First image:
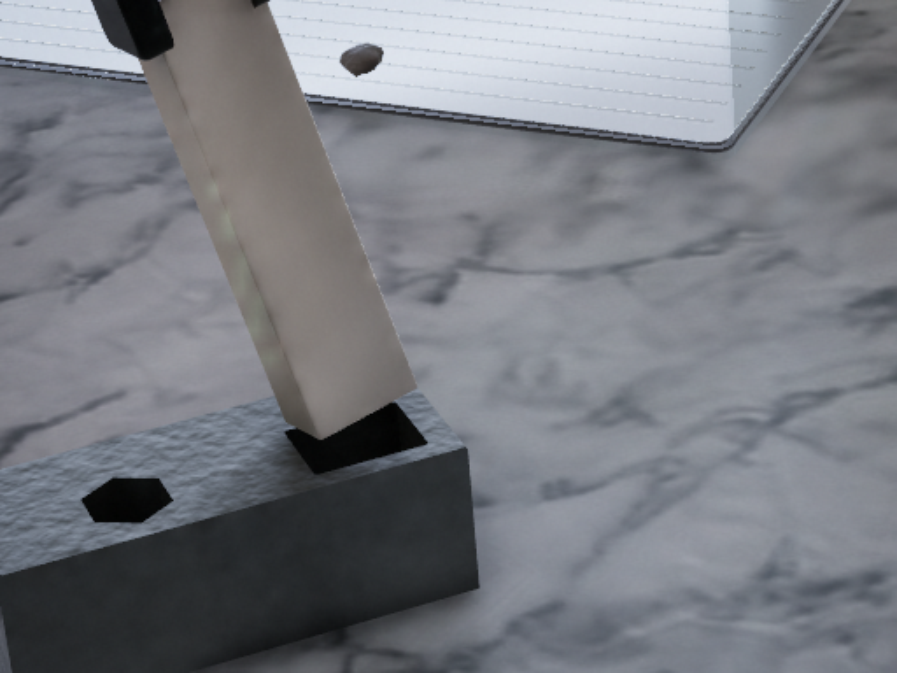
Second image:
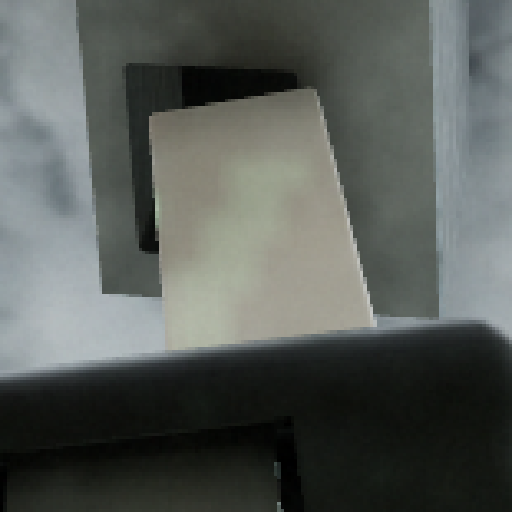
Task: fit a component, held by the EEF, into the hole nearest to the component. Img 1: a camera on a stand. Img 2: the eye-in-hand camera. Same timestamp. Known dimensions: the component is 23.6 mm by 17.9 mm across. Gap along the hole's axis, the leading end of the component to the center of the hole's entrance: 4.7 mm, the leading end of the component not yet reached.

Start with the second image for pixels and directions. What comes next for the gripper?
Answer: Swing the component's tail end 9 degrees left and 15 degrees away from the camera, pivoting on its leading end. Twist it 7 degrees clockwise, as seen from its tail end. Move the component 5 mm left. Then push it straight in.
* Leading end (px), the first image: (352, 406)
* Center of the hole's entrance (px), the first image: (355, 437)
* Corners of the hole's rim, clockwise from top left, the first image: (283, 431), (395, 401), (429, 443), (314, 475)
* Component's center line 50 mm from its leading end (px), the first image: (263, 185)
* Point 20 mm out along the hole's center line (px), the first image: (347, 352)
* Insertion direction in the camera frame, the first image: [0.07, 0.86, 0.50]
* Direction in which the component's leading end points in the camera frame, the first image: [0.34, 0.88, 0.35]
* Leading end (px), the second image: (249, 201)
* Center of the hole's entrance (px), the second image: (215, 164)
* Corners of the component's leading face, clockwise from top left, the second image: (147, 111), (315, 84), (351, 290), (185, 316)
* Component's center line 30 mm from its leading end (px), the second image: (269, 323)
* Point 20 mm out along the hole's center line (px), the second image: (181, 273)
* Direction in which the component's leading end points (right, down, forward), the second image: [0.04, -0.21, 0.98]
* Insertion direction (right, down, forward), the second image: [0.26, -0.40, 0.88]
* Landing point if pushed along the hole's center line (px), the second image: (256, 177)
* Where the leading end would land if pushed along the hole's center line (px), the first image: (354, 425)
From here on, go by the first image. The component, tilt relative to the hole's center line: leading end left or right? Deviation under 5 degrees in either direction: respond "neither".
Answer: Right
